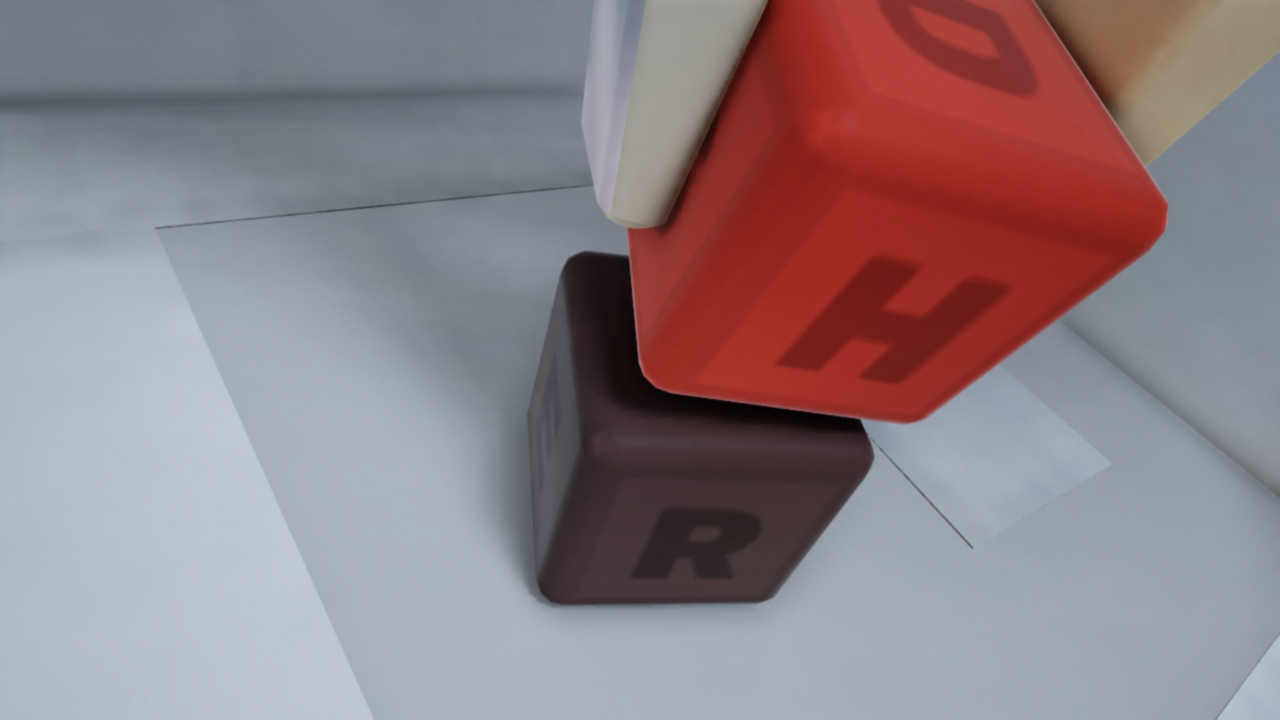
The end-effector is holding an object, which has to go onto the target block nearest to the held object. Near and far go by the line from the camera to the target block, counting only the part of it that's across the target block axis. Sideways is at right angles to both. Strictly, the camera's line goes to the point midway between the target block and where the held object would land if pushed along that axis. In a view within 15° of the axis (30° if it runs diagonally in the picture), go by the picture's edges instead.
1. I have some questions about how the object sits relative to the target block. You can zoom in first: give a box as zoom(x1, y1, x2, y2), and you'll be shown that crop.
zoom(350, 20, 1030, 700)
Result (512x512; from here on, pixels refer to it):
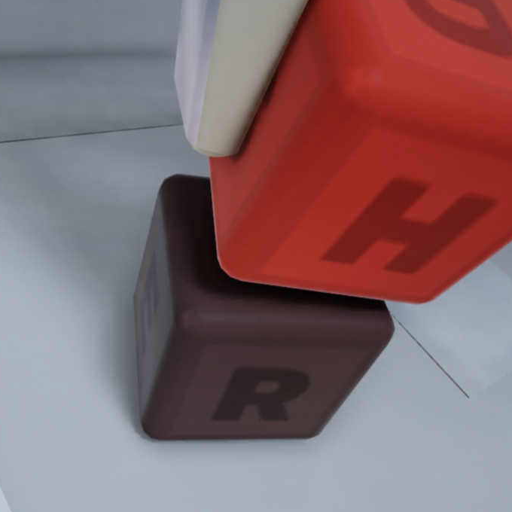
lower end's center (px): [307, 205]
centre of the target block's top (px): [275, 241]
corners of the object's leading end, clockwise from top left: [200, 109], [372, 150], [423, 311], [216, 283]
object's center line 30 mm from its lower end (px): [432, 44]
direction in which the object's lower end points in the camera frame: [-0.35, 0.55, 0.76]
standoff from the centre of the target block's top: 6 mm
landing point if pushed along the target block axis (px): [293, 235]
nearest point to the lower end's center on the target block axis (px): [289, 210]
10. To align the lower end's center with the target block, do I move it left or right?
left
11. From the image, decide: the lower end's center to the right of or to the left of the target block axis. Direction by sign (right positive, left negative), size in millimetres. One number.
+2
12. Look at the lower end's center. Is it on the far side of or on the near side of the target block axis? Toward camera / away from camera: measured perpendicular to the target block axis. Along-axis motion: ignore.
far side
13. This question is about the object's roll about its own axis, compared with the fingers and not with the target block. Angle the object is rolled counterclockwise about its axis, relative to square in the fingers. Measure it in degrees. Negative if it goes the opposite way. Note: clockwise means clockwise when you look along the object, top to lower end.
-1.2
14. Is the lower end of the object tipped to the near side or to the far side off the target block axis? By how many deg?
far side, 7.4°
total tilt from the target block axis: 11.9°
